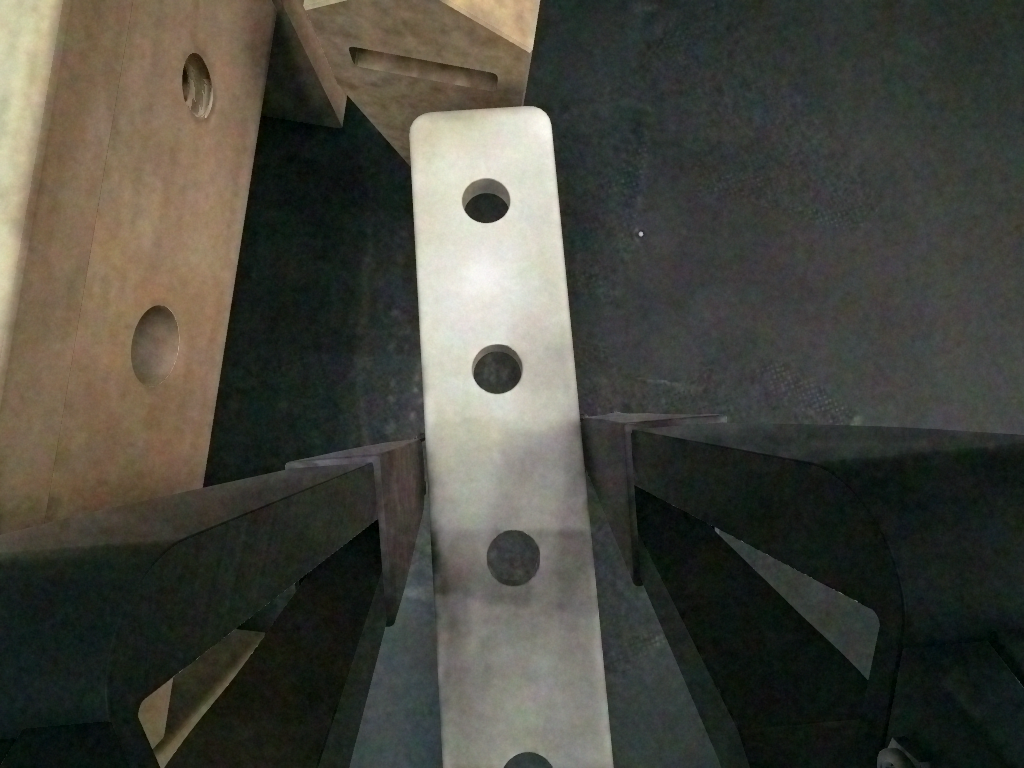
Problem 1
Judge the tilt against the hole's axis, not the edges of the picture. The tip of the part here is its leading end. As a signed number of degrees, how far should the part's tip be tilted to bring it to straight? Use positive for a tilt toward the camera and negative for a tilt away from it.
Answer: +10°
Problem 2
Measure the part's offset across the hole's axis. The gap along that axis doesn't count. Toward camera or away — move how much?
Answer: 1.7 mm toward the camera.
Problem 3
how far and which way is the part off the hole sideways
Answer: 13.1 mm right
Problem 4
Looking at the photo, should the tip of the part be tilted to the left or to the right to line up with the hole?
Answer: To the right.
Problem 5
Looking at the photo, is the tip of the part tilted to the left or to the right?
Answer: To the left.
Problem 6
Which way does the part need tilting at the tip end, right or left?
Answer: Right
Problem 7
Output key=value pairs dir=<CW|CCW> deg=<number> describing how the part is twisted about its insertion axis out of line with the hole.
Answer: dir=CCW deg=3
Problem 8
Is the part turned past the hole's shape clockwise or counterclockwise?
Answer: counterclockwise
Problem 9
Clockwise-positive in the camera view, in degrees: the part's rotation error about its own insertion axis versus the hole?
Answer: -3°
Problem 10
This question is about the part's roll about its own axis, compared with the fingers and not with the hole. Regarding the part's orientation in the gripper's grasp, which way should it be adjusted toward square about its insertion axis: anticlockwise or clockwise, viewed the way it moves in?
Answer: Anticlockwise
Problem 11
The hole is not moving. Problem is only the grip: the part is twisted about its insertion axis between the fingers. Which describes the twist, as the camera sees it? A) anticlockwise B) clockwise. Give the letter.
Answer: B
